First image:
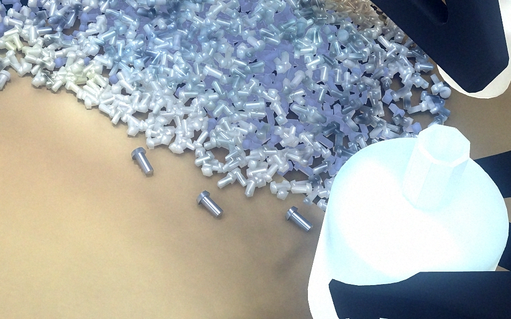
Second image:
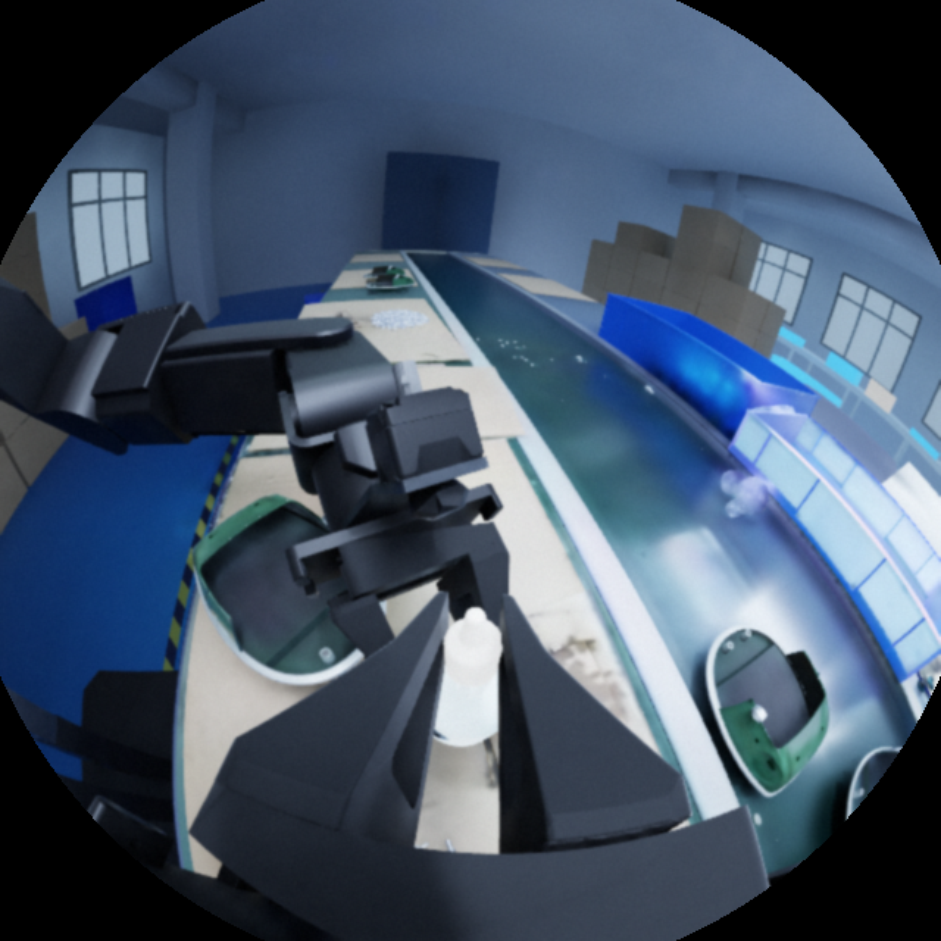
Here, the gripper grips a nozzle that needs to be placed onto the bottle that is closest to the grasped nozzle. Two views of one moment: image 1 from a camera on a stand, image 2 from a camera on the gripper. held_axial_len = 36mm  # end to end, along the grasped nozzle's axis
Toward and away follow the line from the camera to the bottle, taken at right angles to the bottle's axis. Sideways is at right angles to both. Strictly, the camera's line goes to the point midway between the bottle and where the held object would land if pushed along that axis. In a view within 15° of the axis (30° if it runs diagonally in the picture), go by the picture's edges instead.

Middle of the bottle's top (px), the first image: (444, 145)
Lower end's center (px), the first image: (473, 70)
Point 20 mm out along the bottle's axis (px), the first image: (465, 89)
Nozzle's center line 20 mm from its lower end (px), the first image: (504, 5)
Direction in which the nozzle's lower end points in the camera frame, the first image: [-0.22, 0.64, 0.74]
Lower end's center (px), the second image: (471, 662)
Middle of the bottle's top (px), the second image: (476, 673)
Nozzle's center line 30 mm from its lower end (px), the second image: (471, 623)
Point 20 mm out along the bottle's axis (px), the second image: (483, 655)
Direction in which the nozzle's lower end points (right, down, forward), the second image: [0.00, 0.77, 0.64]
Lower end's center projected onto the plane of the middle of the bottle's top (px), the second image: (465, 680)
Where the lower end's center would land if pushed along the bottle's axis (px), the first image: (450, 130)
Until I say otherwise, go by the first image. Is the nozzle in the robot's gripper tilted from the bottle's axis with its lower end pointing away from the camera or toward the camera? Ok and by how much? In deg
Toward, 4 deg
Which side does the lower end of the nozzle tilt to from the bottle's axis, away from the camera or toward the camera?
Toward
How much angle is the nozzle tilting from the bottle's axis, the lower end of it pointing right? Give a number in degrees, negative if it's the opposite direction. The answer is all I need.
-4
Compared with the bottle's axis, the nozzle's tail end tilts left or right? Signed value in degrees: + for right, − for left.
4
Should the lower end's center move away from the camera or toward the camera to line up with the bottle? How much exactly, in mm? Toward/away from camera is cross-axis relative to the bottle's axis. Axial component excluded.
Toward, 5.0 mm
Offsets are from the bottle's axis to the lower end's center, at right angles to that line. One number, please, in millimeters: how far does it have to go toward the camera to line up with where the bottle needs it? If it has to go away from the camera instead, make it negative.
+5.0 mm
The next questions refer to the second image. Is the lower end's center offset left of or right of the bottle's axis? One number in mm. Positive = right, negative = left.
-2.7
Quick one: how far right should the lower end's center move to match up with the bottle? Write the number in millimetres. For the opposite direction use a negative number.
2.7
